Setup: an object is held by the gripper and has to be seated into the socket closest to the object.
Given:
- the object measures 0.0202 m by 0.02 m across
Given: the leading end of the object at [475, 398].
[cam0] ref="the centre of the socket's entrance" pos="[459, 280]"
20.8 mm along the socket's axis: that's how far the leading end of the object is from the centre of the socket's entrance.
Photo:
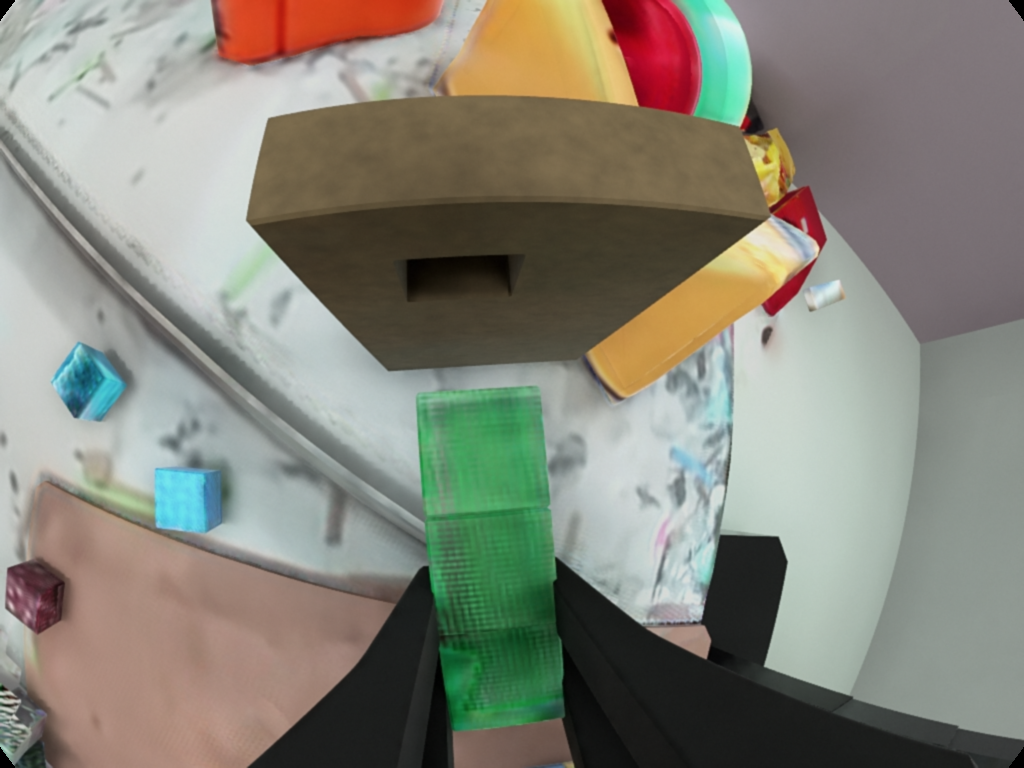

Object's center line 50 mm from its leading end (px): [499, 658]

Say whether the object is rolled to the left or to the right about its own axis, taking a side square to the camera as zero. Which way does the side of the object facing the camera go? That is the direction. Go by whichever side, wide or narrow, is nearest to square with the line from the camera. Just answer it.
Right

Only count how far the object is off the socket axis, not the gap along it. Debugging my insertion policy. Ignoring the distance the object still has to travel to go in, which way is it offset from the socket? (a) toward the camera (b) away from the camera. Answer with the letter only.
b

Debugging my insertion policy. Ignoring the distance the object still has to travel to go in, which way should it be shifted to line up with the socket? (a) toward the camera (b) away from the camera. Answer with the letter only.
a
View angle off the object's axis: 81 degrees
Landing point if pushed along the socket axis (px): [468, 290]

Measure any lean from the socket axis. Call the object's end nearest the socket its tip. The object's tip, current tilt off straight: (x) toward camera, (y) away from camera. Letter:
y
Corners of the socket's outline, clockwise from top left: [392, 260], [526, 254], [511, 296], [407, 302]
